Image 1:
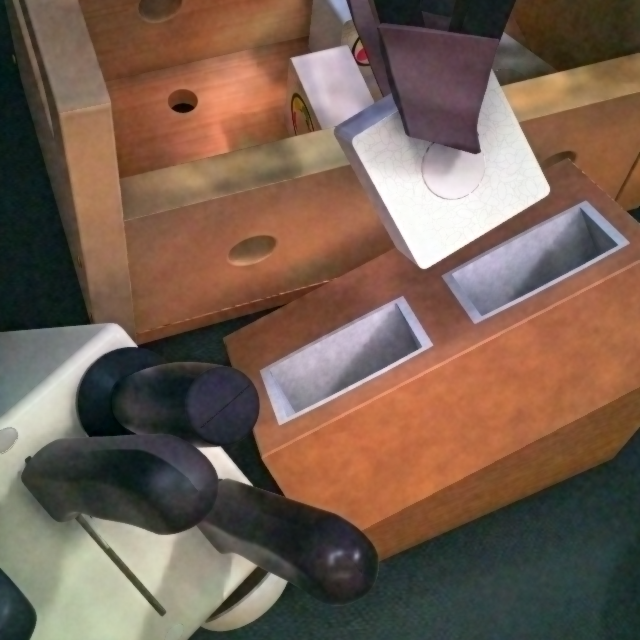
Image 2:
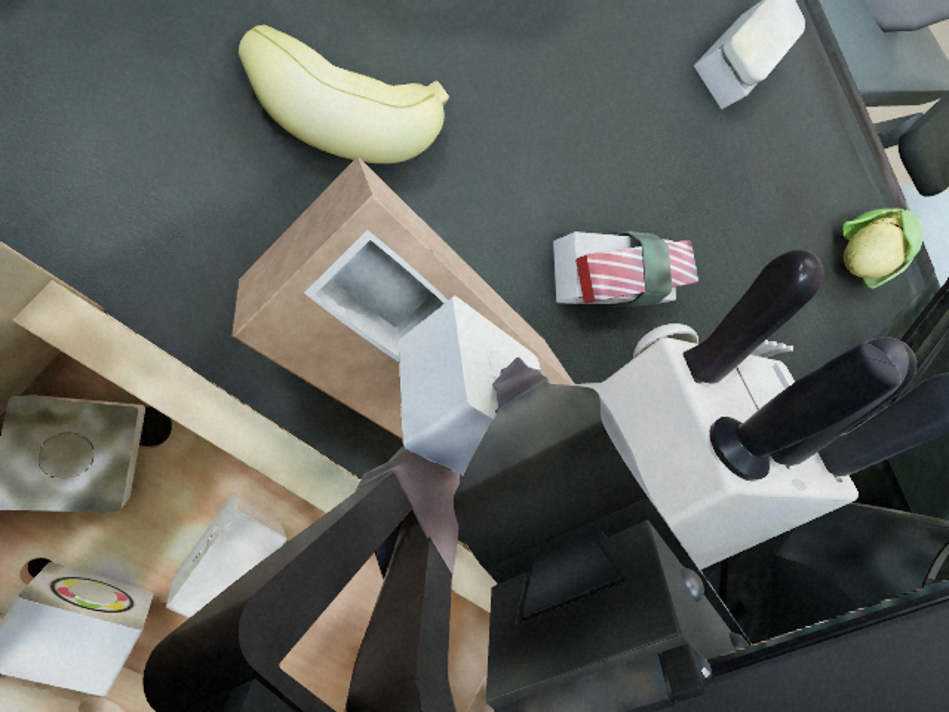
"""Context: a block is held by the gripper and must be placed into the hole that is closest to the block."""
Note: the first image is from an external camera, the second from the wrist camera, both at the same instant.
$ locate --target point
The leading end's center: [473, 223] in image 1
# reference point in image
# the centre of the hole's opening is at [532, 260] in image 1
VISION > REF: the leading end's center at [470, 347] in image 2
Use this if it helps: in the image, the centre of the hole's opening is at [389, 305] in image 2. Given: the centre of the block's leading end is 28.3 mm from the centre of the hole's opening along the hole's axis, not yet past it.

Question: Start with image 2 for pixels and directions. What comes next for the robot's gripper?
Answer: Tilt the block's rear end 11 degrees right and 8 degrees towards the camera, pivoting on its leading end. Roll it 4 degrees clockwise, as seen from its rear end. Move the block 18.4 mm left and 6.0 mm towards the camera. Then push it straight in.

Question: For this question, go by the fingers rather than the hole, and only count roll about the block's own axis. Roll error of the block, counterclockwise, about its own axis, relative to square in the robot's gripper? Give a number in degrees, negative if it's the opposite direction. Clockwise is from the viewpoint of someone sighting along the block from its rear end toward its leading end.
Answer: +9
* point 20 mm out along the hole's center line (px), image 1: [509, 202]
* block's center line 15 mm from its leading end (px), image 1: [447, 172]
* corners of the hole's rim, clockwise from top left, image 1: [451, 273], [579, 206], [619, 245], [482, 317]
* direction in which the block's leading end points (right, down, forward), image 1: [0.48, 0.81, 0.33]
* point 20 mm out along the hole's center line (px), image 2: [400, 339]
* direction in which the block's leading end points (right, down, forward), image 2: [-0.12, -0.73, 0.68]
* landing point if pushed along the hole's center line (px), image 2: [447, 299]
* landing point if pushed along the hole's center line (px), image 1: [508, 307]

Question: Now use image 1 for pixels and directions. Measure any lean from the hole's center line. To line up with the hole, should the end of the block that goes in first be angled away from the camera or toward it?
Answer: away

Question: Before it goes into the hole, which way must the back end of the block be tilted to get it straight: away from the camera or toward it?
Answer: The back end must be tilted 13° toward the camera.
